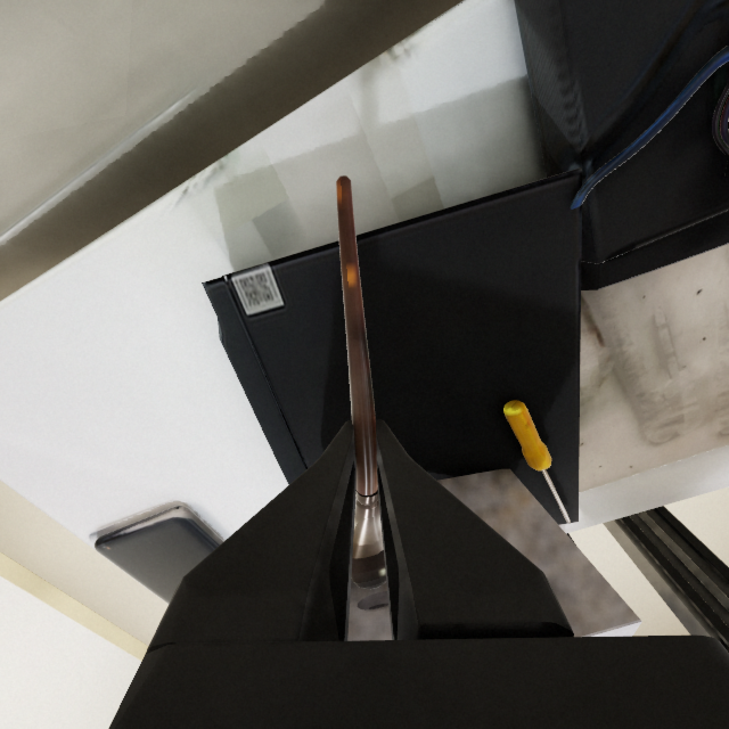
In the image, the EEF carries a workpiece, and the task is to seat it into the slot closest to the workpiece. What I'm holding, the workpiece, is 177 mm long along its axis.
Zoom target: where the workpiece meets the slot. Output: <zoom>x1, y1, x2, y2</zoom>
<zoom>280, 490, 460, 670</zoom>
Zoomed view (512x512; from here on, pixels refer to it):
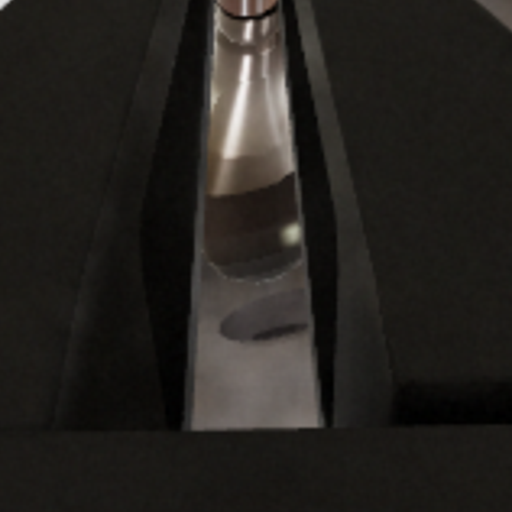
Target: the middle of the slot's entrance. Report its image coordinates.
(280, 314)
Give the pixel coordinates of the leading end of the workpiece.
(268, 277)
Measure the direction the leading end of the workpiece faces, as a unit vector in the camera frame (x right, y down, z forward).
[0.05, 0.90, 0.43]
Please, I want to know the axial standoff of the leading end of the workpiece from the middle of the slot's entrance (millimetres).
4.4 mm
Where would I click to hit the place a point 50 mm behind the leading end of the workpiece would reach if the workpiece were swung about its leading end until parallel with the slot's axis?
(265, 83)
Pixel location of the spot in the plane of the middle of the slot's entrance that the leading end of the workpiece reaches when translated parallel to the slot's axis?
(269, 292)
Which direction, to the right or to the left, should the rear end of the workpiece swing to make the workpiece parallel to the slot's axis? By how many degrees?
Right, 2 degrees
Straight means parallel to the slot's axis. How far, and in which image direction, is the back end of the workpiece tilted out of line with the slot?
2° to the left
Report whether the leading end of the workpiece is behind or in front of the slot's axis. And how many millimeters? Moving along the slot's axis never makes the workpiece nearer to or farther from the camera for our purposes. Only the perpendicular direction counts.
Behind, 3.5 mm
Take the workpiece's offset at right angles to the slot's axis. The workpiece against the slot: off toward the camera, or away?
away
